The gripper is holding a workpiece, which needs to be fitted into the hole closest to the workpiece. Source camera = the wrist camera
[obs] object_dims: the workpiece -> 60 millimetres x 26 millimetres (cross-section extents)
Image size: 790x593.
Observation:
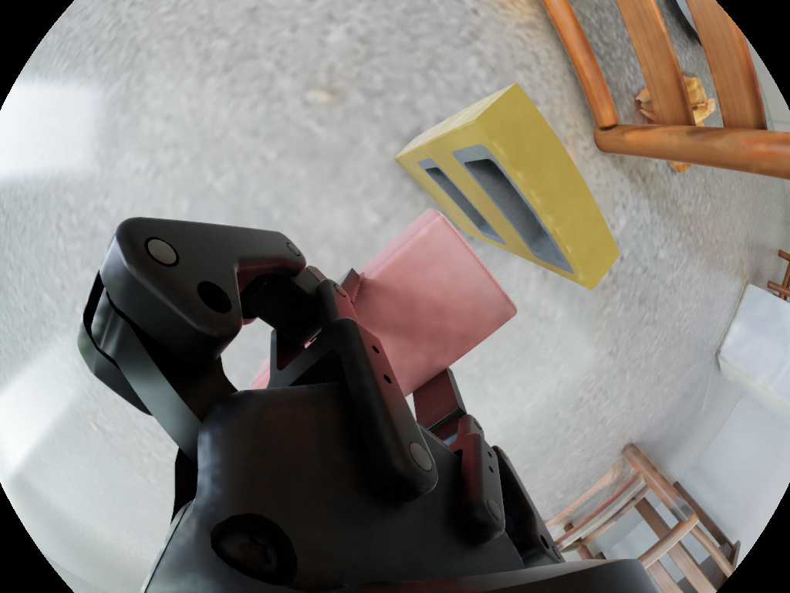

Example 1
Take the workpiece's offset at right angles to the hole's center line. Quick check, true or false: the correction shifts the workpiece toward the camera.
False
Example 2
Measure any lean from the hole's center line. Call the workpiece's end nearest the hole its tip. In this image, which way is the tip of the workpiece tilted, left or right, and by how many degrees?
Right, 6 degrees
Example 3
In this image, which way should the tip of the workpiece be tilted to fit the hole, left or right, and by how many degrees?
Left, 6 degrees
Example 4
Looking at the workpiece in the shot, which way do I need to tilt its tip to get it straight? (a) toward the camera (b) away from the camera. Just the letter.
b
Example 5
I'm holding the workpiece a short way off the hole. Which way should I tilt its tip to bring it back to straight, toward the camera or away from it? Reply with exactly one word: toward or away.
away
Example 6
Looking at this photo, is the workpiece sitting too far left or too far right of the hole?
It's sitting too far right.
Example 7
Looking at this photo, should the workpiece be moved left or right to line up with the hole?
It should be moved left.
